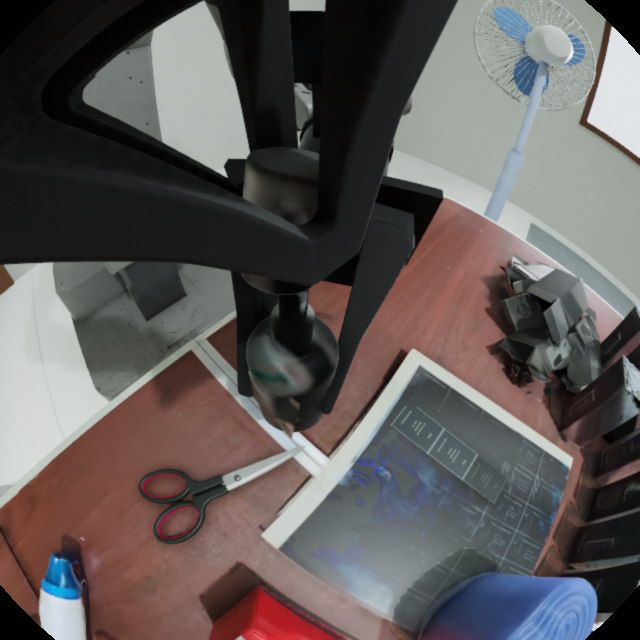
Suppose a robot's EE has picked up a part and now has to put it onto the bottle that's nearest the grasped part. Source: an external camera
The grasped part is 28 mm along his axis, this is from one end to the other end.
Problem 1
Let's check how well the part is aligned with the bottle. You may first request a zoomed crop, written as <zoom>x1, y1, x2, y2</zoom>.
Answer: <zoom>150, 150, 380, 380</zoom>
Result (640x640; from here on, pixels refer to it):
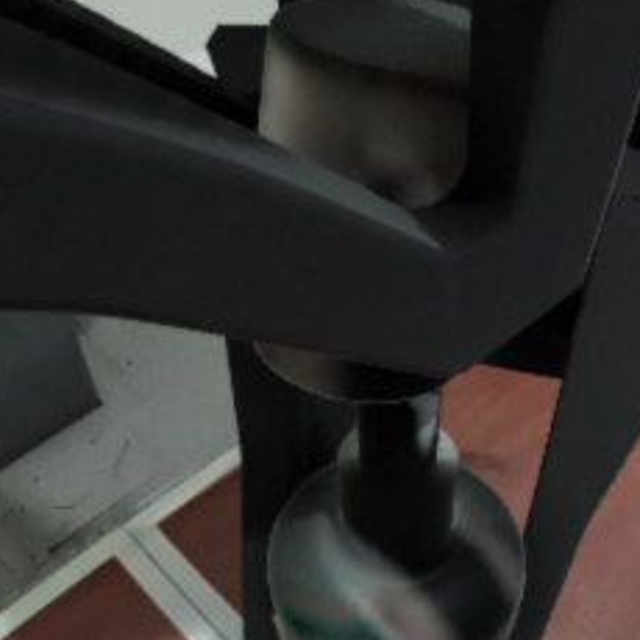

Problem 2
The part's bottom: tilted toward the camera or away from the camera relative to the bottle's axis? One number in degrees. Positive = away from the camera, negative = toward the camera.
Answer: -1

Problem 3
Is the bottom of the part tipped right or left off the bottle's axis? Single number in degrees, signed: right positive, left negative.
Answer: -9

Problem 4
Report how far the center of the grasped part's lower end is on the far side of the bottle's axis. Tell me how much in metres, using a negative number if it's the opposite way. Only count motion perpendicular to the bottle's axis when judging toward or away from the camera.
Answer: -0.0032

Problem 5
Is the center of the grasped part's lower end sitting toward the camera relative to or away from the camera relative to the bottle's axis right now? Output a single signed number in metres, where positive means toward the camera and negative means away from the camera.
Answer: 0.0032
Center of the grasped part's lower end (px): (360, 327)
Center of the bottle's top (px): (399, 384)
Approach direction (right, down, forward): [-0.07, 0.63, 0.77]
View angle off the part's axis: 52°
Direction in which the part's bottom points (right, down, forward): [-0.21, 0.65, 0.73]
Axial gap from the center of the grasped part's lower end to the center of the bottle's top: 0.0105 m
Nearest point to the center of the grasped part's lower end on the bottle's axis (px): (399, 304)
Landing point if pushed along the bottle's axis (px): (363, 407)
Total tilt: 9°
